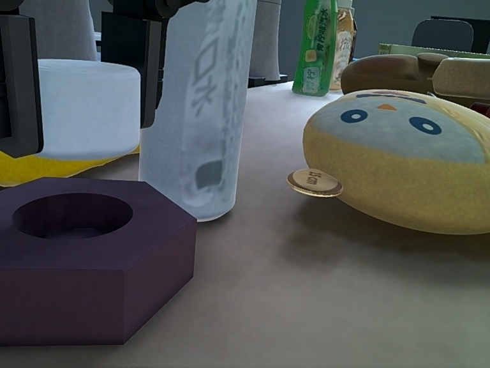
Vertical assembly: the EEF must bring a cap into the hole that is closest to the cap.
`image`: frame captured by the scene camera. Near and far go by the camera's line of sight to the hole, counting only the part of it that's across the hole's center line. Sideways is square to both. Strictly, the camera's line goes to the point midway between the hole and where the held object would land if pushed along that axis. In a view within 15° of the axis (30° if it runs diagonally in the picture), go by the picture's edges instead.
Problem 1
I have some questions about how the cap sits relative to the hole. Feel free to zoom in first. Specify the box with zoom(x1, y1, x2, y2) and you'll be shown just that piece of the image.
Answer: zoom(0, 60, 260, 320)
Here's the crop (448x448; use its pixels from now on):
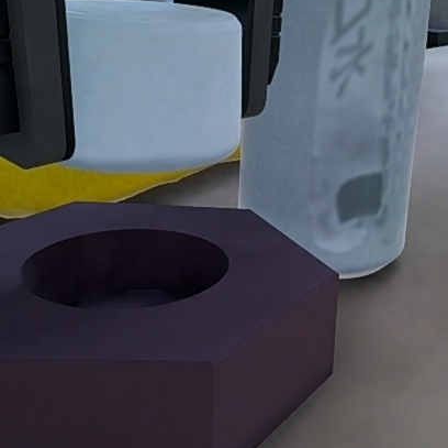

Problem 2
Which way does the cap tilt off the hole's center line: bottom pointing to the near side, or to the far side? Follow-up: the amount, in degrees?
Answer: 0.8° to the far side

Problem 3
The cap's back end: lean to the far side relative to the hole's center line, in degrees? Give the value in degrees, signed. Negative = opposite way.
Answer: -0.8

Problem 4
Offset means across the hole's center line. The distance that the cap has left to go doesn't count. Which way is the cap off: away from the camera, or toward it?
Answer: away

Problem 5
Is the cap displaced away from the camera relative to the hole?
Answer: Yes
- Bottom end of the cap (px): (139, 144)
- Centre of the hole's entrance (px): (129, 264)
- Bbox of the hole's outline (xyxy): [20, 228, 228, 309]
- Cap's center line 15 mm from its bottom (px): (136, 65)
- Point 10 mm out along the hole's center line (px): (127, 217)
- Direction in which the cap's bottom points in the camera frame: [-0.09, 0.93, 0.35]
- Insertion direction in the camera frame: [-0.10, 0.94, 0.33]
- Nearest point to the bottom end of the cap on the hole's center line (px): (124, 146)
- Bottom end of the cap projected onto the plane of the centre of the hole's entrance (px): (143, 260)
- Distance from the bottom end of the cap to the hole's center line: 3.2 mm
